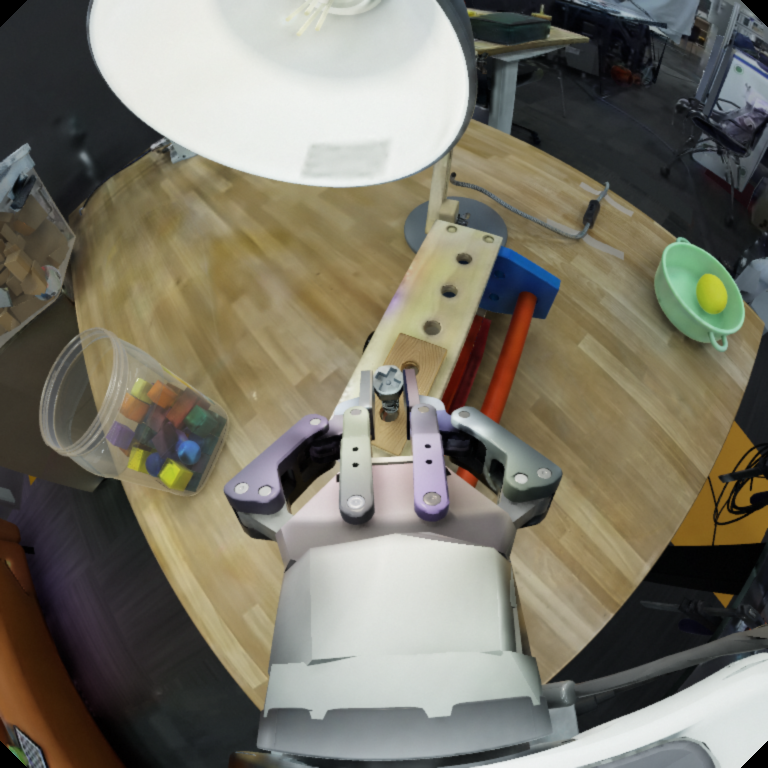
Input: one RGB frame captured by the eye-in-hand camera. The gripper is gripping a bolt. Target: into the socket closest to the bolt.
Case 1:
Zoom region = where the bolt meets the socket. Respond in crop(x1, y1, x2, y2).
crop(340, 360, 440, 460)
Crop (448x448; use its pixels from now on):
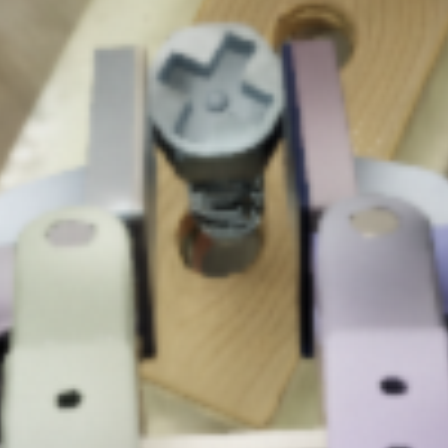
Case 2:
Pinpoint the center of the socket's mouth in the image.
(218, 236)
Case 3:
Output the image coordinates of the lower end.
(229, 221)
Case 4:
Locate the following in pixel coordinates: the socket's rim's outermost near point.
(231, 276)
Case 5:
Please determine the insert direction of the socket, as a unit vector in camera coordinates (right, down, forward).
[0.12, 0.38, 0.92]
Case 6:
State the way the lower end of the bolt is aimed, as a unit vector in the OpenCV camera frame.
[0.06, 0.40, 0.92]
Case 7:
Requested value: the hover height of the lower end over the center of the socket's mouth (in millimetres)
3
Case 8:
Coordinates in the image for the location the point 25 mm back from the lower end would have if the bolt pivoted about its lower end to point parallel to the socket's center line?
(212, 165)
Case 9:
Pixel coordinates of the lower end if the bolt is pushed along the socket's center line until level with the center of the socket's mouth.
(231, 227)
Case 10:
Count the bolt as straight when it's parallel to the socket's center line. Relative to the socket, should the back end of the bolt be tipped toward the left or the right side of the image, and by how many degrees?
Toward the left side, 4 degrees
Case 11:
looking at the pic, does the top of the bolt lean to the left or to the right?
right
